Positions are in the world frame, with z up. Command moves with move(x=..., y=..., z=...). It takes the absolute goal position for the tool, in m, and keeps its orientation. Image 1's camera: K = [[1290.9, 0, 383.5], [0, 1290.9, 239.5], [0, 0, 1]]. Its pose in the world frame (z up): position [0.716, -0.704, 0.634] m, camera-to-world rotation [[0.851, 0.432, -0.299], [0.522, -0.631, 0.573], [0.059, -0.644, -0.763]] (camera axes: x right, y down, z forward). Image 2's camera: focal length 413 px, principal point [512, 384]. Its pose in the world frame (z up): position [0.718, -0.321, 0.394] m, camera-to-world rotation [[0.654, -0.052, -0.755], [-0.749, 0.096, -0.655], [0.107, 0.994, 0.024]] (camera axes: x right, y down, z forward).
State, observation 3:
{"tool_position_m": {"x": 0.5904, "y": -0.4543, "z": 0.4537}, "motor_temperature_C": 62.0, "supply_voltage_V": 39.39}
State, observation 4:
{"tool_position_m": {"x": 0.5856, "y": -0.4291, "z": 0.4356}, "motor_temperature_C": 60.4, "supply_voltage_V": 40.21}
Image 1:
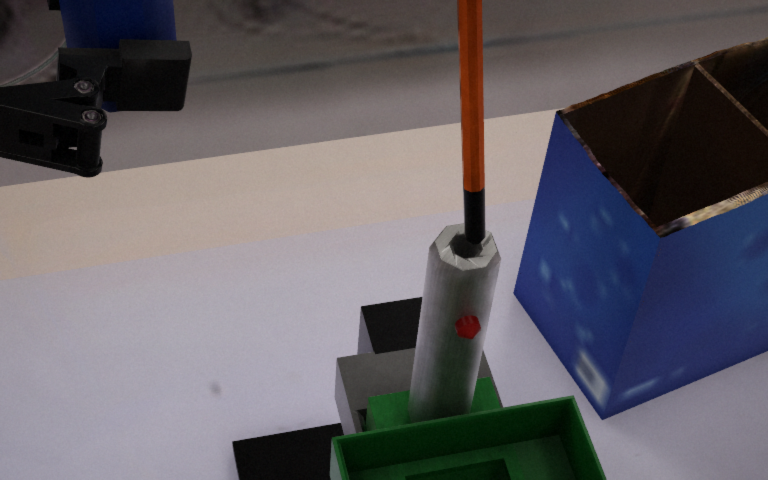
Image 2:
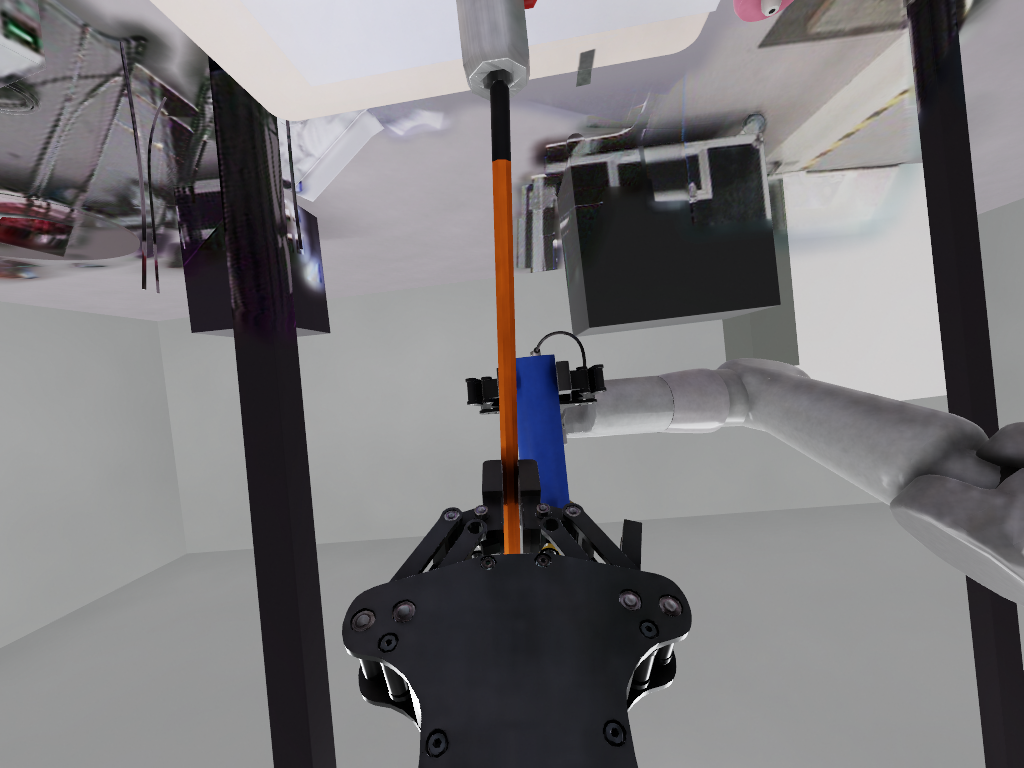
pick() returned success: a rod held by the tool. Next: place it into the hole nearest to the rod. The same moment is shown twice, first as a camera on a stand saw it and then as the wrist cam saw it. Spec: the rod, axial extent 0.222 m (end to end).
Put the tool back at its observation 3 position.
move(x=0.5904, y=-0.4543, z=0.4537)
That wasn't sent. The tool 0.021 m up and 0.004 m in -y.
move(x=0.5856, y=-0.4331, z=0.4566)
